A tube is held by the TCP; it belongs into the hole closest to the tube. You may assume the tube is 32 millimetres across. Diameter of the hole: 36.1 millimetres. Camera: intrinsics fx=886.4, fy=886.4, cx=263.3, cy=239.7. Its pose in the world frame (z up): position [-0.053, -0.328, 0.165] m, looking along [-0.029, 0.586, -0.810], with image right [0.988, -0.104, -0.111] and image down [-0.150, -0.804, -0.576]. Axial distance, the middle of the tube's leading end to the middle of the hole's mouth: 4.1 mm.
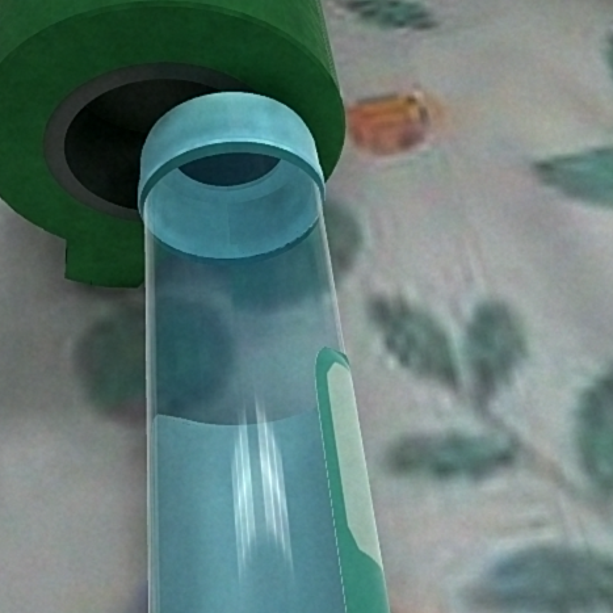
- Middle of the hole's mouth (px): (164, 151)
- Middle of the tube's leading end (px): (228, 149)
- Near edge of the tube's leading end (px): (225, 87)
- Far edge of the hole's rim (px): (171, 211)
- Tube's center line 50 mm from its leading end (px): (249, 401)
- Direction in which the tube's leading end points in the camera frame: [-0.09, -0.80, 0.60]
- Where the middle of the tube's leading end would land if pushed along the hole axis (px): (226, 132)
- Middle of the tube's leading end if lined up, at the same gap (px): (165, 167)

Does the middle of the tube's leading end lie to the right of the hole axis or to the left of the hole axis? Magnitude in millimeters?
Right, 11.6 mm

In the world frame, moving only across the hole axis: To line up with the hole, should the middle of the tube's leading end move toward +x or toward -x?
-x

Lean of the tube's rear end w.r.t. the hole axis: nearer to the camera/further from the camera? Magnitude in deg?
Nearer, 0.8°

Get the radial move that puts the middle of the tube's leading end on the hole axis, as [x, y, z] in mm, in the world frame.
[-12.0, 0.0, -2.4]

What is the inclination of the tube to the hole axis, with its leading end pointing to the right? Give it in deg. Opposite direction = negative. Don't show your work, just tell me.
+1.0

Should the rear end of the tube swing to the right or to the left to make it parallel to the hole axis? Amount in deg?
Right, 1.0°

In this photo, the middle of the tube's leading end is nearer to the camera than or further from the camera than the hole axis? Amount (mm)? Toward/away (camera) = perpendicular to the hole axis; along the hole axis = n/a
Nearer, 3.8 mm

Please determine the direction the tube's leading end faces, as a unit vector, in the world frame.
[0.02, 1.00, -0.02]

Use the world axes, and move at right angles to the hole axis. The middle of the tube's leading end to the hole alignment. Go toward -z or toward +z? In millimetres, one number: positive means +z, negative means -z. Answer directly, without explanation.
-2.4
